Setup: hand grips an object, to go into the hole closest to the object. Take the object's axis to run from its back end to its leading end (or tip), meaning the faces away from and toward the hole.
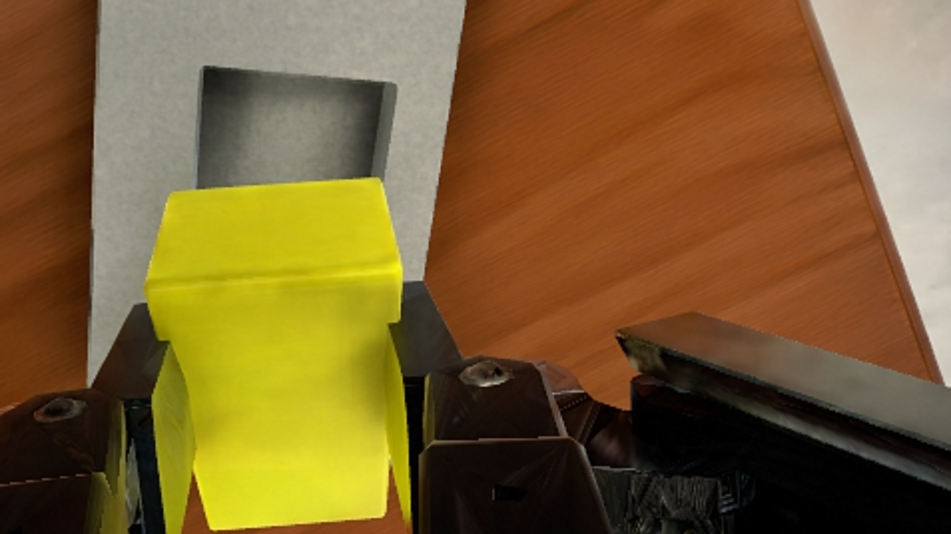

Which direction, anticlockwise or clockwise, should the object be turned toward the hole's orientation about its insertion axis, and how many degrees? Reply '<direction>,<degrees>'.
clockwise,9.1

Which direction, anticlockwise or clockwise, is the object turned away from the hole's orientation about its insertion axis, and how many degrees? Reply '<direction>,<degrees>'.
anticlockwise,9.1

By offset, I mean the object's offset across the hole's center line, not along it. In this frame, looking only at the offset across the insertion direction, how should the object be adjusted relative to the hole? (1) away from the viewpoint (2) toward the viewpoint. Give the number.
2

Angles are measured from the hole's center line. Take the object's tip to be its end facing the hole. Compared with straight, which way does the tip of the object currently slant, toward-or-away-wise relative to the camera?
Toward the camera
